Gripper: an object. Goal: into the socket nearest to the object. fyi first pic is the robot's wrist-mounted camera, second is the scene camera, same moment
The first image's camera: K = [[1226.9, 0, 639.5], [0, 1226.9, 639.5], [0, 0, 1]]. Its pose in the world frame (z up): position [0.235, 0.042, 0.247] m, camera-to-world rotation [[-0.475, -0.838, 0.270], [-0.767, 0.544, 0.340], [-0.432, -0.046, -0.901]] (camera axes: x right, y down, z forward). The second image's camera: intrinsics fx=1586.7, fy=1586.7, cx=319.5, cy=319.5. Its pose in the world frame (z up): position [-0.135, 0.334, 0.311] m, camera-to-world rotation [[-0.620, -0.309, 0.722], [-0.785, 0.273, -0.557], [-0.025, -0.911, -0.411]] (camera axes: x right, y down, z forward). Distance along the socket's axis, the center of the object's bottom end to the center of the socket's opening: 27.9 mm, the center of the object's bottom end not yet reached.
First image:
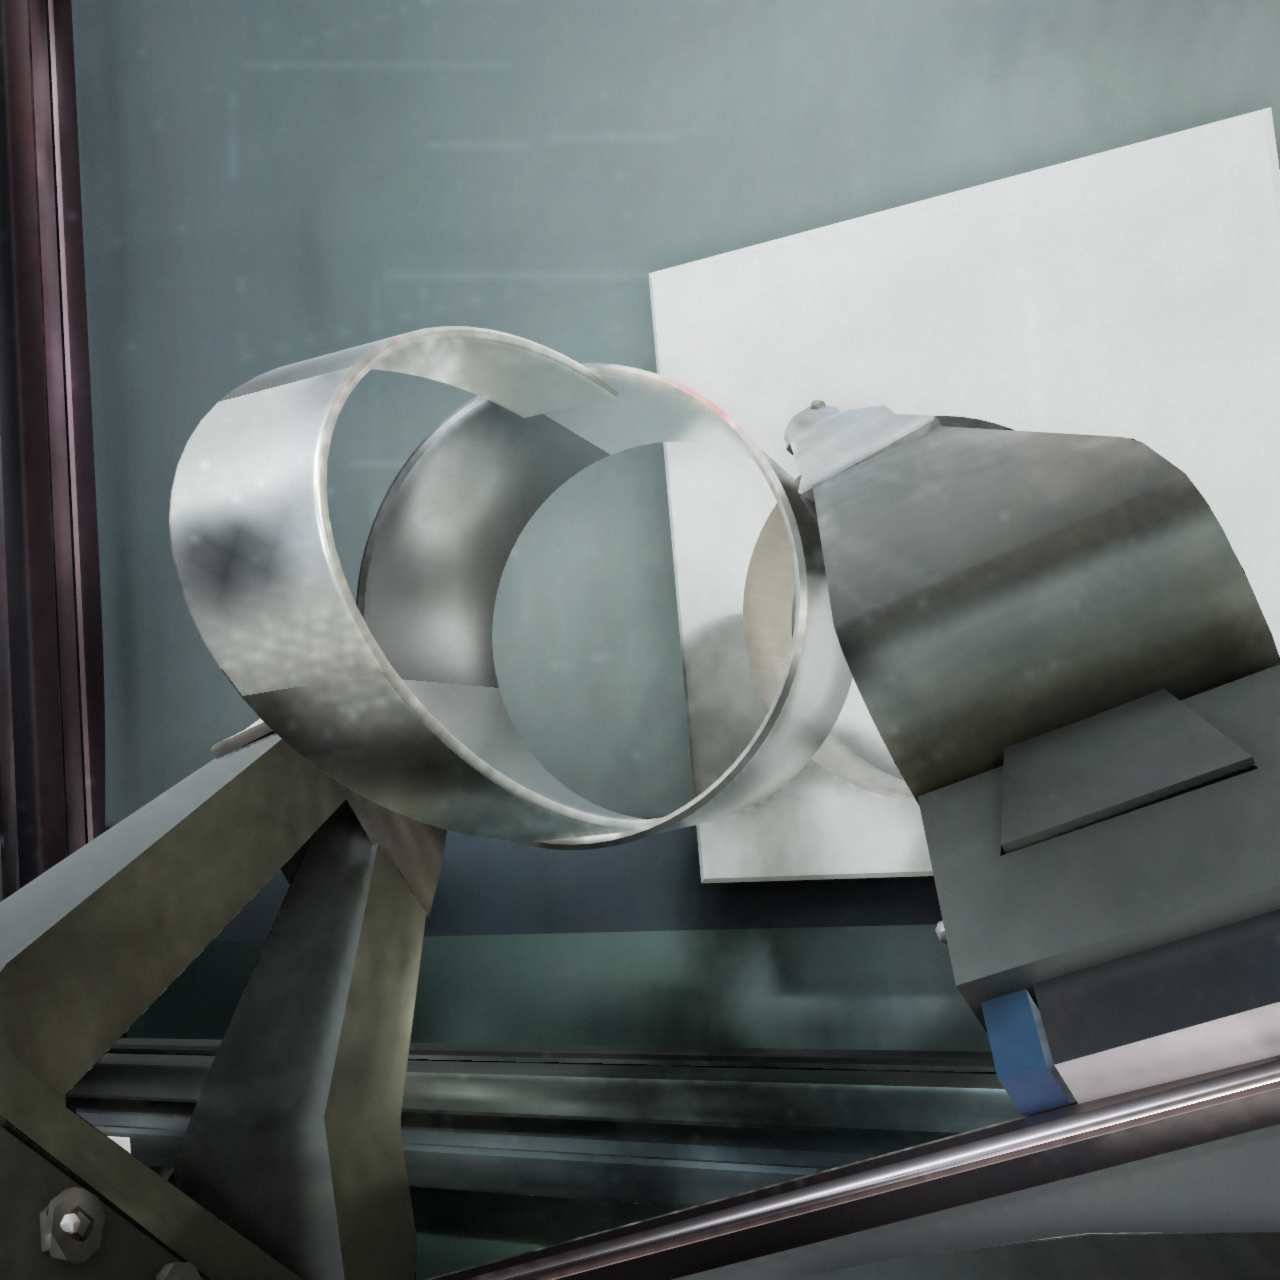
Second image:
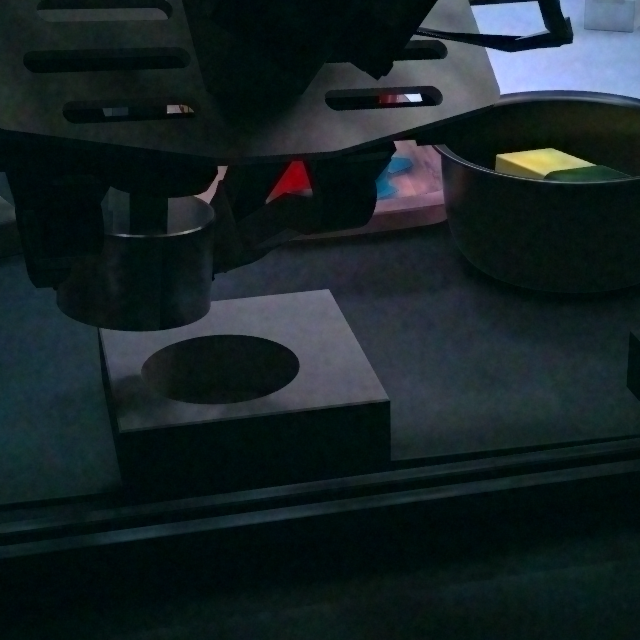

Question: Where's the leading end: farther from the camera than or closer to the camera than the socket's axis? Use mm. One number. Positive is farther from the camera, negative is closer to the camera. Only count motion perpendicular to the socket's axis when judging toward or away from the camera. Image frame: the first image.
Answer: +25.5
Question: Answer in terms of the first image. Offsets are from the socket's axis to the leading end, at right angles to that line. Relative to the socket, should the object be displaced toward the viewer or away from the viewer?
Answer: Toward the viewer
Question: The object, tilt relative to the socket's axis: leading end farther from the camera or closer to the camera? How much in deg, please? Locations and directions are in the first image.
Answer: 5° farther
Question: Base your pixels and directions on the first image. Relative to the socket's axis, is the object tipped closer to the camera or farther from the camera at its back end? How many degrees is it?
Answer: 5° closer
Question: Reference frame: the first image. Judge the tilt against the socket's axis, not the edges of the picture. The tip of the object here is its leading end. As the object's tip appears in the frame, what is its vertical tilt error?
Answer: Tip tilted down
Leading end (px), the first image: (663, 628)
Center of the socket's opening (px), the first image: (923, 607)
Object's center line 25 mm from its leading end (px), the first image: (588, 609)
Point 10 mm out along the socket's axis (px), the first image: (906, 602)
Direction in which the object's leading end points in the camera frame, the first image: [0.34, 0.08, 0.94]
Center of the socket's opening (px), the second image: (220, 367)
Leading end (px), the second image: (134, 301)
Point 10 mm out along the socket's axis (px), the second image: (218, 340)
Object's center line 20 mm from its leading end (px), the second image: (135, 244)
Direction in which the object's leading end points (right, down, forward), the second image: [-0.07, 0.92, 0.37]
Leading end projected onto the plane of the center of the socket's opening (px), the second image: (140, 378)
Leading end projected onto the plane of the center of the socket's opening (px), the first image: (741, 639)
